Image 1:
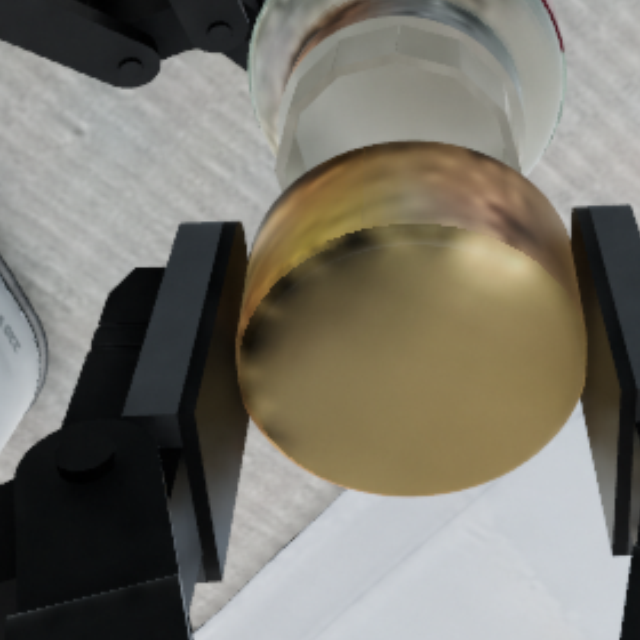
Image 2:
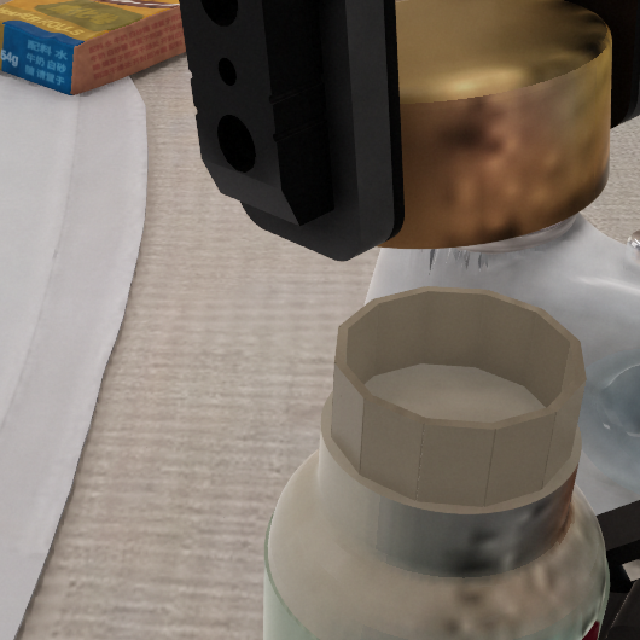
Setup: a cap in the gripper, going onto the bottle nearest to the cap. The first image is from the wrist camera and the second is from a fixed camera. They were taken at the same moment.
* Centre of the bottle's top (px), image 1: x=398, y=170
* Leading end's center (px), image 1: x=413, y=279
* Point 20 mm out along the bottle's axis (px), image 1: x=392, y=231
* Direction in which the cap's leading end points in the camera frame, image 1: [-0.08, -0.53, 0.84]
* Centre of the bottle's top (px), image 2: x=458, y=351
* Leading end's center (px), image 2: x=440, y=180
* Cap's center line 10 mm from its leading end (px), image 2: x=437, y=105
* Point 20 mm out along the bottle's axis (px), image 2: x=473, y=226
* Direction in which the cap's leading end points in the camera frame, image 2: [0.15, 0.85, 0.51]
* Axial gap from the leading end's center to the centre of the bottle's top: 26.0 mm
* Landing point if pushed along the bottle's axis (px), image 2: x=425, y=346
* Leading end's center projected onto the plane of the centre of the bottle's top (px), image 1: x=417, y=194
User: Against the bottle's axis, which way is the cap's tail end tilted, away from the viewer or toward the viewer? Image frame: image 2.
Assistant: Away
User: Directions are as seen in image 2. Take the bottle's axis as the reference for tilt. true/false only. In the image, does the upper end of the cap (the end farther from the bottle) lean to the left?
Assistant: true
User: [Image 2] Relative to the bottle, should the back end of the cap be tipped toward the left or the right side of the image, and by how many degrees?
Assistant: Toward the right side, 7 degrees
